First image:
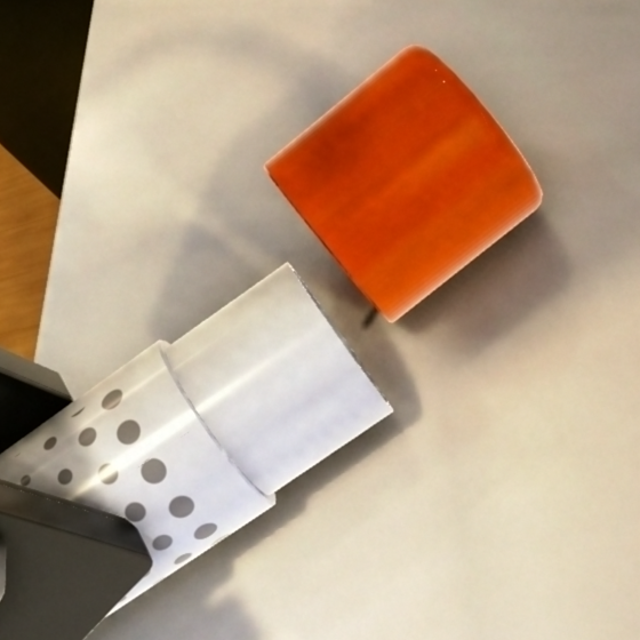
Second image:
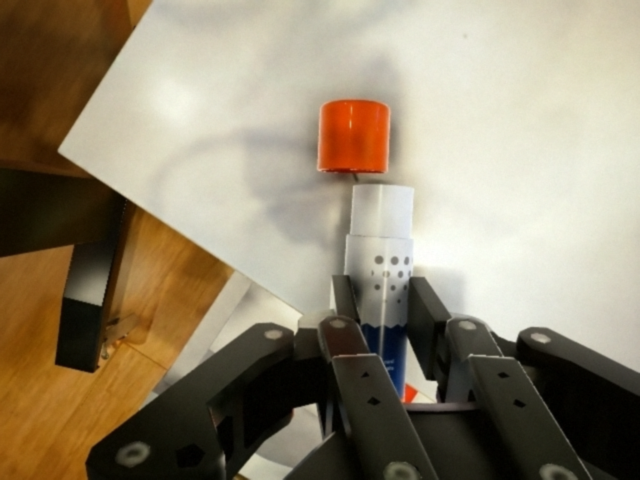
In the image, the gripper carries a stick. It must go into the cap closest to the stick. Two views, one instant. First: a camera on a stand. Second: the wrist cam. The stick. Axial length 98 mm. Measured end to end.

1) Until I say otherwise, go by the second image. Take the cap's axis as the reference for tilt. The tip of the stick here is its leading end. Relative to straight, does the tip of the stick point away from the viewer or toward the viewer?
away
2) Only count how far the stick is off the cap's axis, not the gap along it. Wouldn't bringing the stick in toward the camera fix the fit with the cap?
Yes
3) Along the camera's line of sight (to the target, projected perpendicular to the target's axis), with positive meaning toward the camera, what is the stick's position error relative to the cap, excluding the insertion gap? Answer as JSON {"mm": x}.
{"mm": -3.3}
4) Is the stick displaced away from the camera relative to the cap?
Yes
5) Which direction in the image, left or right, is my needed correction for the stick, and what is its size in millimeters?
Left, 12.3 mm
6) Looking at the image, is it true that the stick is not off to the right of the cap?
No
